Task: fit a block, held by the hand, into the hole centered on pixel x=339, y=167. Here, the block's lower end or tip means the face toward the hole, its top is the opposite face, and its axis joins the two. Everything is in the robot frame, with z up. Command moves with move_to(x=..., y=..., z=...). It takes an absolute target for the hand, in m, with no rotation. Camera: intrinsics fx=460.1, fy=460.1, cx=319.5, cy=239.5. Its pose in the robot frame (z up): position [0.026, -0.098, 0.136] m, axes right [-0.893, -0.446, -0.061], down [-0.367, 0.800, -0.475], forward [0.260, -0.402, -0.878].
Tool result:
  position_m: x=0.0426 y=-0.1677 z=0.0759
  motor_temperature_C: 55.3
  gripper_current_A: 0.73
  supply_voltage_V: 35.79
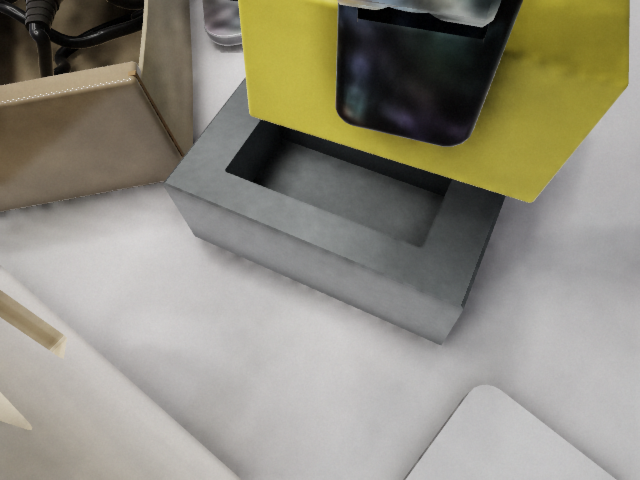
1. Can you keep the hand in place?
move_to(x=0.0426, y=-0.1677, z=0.0759)
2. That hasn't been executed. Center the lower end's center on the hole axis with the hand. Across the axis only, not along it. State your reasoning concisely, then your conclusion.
Now at x=0.0426 y=-0.1677 z=0.0759
Move by x=0.0166 y=-0.0028 z=0.0000
x: 0.0426 + 0.0166 = 0.0592
y: -0.1677 - 0.0028 = -0.1705
z: 0.0759 + 0.0000 = 0.0759
Answer: move_to(x=0.0592, y=-0.1705, z=0.0759)
